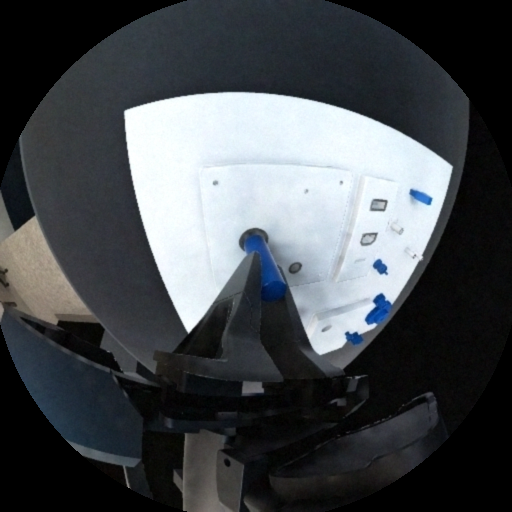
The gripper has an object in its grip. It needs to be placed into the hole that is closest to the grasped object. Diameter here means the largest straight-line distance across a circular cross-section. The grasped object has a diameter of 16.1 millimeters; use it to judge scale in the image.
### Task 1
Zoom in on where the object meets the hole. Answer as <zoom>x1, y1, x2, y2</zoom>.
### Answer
<zoom>200, 220, 300, 320</zoom>
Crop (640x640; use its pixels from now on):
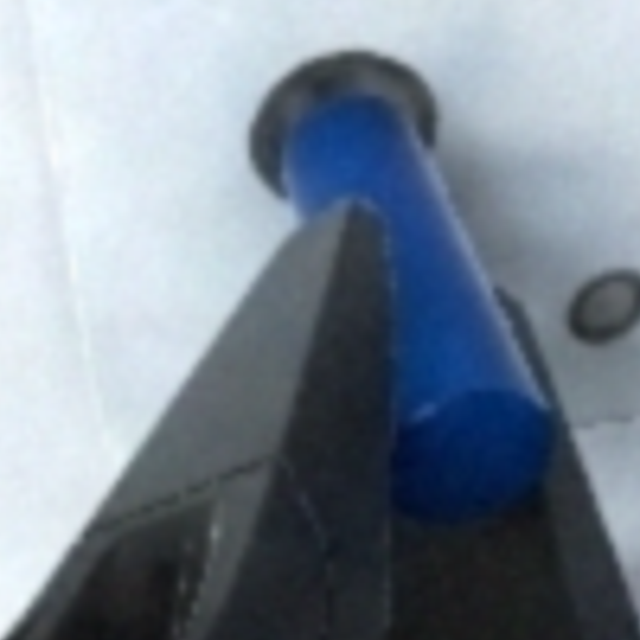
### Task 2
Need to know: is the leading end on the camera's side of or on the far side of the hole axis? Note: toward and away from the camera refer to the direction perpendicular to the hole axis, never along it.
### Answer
Far side
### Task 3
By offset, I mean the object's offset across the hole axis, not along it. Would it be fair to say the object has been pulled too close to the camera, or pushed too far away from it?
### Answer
pushed
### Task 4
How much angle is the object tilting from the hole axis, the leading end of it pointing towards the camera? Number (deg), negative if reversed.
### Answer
-0.4
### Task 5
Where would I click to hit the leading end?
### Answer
(348, 153)
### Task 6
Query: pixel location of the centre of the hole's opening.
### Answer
(344, 136)
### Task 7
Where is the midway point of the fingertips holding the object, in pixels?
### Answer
(388, 260)
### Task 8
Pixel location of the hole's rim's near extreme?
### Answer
(321, 75)
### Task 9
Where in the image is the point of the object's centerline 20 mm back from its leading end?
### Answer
(386, 255)
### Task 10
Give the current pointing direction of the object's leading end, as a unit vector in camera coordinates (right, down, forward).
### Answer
[-0.20, -0.57, 0.79]
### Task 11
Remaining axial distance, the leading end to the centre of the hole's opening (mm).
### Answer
1 mm
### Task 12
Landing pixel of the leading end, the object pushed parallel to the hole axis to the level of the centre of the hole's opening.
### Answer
(347, 150)
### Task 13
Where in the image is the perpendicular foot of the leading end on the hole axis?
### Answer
(345, 139)
